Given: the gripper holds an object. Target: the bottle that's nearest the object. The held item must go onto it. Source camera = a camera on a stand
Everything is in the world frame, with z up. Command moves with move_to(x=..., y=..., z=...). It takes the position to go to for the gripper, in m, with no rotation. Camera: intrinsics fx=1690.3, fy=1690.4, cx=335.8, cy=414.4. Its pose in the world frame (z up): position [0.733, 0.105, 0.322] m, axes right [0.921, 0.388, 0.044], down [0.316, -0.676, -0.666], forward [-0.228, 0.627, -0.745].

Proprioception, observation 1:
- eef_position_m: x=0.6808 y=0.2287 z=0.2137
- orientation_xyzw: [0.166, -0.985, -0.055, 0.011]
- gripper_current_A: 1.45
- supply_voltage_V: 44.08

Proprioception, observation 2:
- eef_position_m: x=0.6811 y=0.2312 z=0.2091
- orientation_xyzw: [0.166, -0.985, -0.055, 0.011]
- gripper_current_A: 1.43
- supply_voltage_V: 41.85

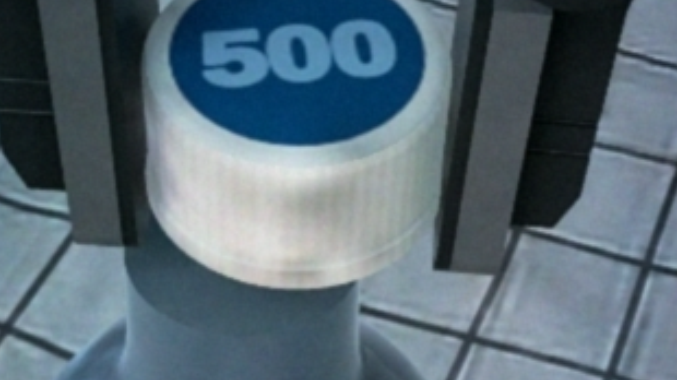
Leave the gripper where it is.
move_to(x=0.6811, y=0.2312, z=0.2091)
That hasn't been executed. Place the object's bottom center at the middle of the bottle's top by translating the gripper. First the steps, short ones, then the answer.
Now at x=0.6811 y=0.2312 z=0.2091
Move by x=-0.0028 y=-0.0068 z=-0.0063
x: 0.6811 - 0.0028 = 0.6783
y: 0.2312 - 0.0068 = 0.2244
z: 0.2091 - 0.0063 = 0.2028
Answer: move_to(x=0.6783, y=0.2244, z=0.2028)
